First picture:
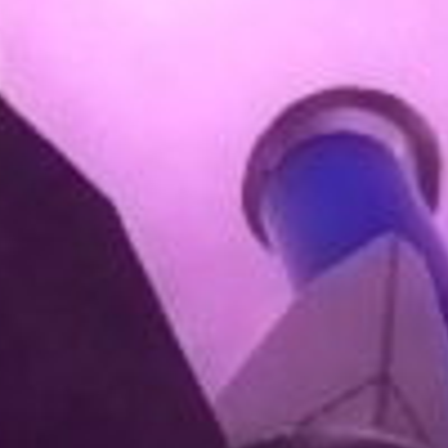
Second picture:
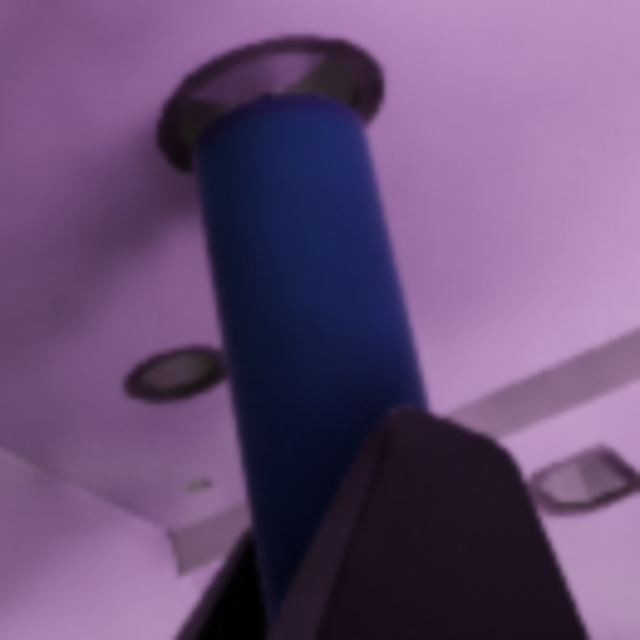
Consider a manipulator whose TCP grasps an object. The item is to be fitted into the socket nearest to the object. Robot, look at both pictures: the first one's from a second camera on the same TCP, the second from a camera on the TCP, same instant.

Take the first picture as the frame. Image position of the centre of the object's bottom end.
[335, 199]

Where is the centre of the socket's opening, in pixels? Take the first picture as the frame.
[342, 185]

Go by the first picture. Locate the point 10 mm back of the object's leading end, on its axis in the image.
[355, 241]

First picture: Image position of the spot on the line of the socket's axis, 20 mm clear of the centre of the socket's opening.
[388, 252]

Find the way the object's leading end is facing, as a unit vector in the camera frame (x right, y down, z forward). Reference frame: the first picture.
[-0.27, -0.29, 0.92]

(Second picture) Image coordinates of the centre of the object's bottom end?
[278, 142]

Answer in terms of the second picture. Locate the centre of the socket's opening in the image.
[269, 112]

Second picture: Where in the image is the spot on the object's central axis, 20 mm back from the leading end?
[315, 333]

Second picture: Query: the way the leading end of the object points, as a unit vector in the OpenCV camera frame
[-0.11, -0.83, 0.54]

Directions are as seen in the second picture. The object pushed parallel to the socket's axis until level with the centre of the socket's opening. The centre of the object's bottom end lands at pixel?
[265, 101]

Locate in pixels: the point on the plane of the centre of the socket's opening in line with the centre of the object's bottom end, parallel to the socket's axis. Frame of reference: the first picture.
[326, 184]

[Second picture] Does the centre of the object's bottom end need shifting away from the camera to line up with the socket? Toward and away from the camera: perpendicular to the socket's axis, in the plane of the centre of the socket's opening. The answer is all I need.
yes

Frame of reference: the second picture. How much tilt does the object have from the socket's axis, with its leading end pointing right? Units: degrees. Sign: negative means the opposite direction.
5

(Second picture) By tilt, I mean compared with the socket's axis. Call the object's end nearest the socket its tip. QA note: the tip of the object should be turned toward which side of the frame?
Left
